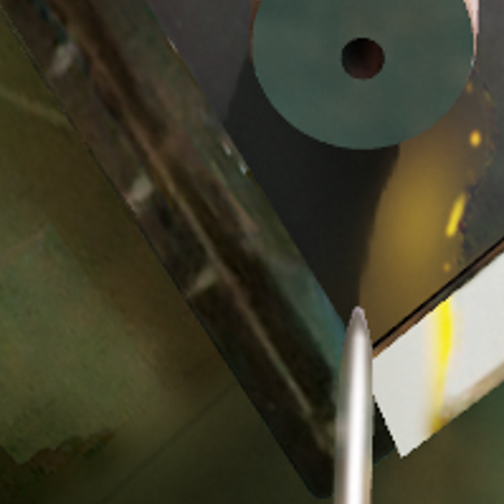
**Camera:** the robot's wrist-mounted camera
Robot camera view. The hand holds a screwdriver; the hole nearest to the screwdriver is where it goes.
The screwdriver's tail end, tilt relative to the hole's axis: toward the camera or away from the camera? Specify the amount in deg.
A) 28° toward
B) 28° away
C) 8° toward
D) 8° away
C
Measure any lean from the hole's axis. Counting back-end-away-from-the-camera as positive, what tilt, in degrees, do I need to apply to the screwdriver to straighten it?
8 degrees
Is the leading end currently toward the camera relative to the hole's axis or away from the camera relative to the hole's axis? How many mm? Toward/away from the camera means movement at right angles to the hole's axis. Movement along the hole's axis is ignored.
Away, 0.1 mm
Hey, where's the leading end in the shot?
(357, 310)
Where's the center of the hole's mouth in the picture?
(362, 59)
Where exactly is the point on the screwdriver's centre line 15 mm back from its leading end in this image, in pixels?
(356, 415)
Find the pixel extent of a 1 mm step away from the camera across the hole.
7.0
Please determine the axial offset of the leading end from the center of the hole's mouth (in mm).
32.6 mm
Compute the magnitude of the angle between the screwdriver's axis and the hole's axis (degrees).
8°
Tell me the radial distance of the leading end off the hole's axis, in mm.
0.1 mm
